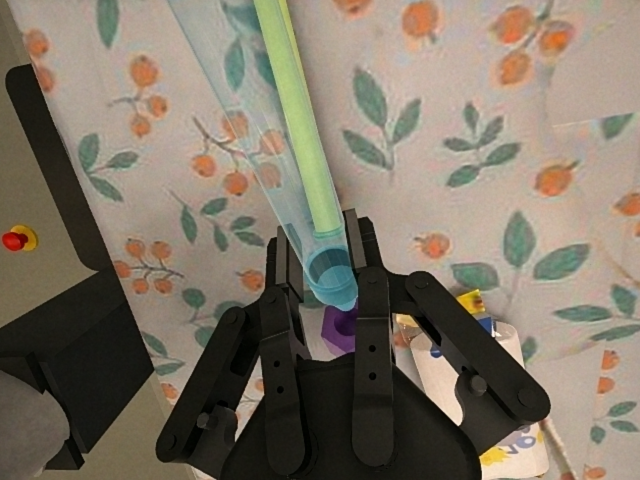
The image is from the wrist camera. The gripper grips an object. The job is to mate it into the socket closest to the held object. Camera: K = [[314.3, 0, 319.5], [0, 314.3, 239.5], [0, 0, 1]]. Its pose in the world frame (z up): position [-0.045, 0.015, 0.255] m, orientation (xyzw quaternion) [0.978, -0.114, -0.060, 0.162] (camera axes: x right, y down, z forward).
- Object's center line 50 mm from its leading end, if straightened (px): (329,257)
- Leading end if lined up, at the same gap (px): (342,305)
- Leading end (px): (346,303)

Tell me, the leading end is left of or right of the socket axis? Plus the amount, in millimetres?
Right, 2.6 mm

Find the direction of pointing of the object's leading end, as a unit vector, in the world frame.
[0.01, -0.88, -0.48]
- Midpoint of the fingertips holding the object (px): (321,236)

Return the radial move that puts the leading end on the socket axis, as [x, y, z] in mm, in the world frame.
[-2.5, -0.3, 0.5]

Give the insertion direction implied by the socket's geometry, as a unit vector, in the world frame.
[0.00, -0.88, -0.47]
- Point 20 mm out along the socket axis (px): (343,307)

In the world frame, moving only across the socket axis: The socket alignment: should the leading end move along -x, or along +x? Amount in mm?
-x, 2.5 mm
